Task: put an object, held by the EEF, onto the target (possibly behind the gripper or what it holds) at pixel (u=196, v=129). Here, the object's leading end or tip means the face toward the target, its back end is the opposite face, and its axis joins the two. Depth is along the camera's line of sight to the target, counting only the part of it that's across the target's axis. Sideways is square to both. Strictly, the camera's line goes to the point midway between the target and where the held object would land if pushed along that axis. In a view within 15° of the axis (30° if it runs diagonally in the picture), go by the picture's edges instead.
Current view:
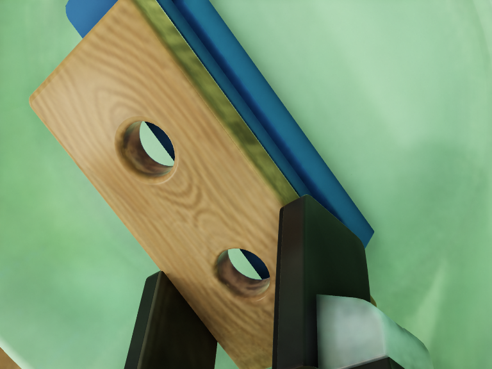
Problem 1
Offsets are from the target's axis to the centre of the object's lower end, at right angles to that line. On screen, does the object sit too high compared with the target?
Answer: No

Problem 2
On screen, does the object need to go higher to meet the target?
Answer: Yes

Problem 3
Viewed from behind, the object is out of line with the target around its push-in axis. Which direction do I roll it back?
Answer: Counterclockwise

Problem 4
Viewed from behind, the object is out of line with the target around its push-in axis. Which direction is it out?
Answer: Clockwise

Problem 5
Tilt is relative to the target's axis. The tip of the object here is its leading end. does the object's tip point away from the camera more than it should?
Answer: yes

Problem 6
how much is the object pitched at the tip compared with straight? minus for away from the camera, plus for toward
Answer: -8.0°

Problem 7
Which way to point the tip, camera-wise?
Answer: Toward the camera.
